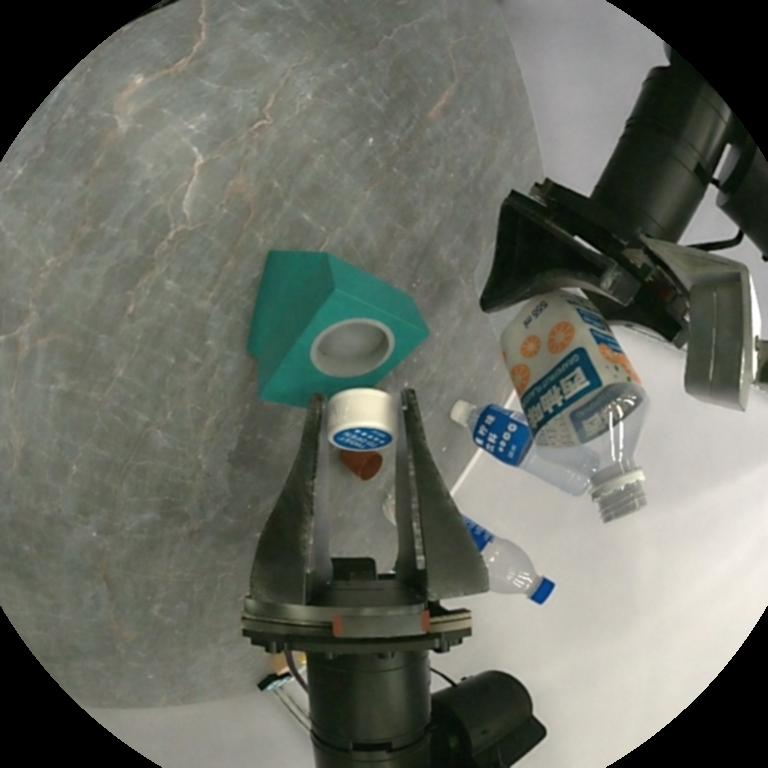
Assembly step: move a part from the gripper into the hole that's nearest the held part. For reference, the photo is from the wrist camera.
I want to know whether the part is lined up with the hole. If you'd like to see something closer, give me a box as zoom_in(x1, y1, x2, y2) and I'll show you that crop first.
zoom_in(260, 280, 460, 480)
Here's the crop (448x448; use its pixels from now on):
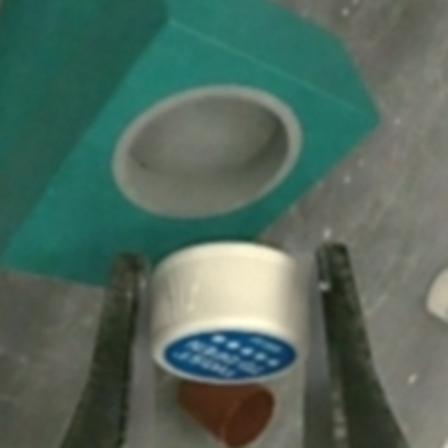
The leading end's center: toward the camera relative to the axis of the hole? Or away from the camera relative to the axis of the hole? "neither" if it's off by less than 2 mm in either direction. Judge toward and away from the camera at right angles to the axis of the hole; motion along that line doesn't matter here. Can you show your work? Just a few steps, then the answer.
Leading end at [229, 283], hole at [208, 158]
Gap along the axis ≈ 22.6 mm
Pushed straight in, it lands at [208, 195]
Its miss has a component of 36.1 px away from the camera
Scale that way ≈ 3.07 px/mm
Offset = 36.1 / 3.07 = 11.8 mm
Final answer: Away
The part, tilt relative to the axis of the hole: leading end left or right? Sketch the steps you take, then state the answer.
Leading end at [229, 283]
10 mm back along its center line: [229, 330]
If it were straight, that would be at [241, 327]
The difference has a component of 11.5 px left
At about 5.29 px/mm, that's 11.5 / 5.29 = 2.2 mm
Its back end leans asin(2.2 / 10) = 13° that way, so its leading end points right
Final answer: Right
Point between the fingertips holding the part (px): [228, 283]
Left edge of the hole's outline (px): [127, 178]
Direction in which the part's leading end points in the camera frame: [-0.03, -0.84, 0.54]
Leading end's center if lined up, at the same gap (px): [231, 249]
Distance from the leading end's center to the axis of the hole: 11.9 mm
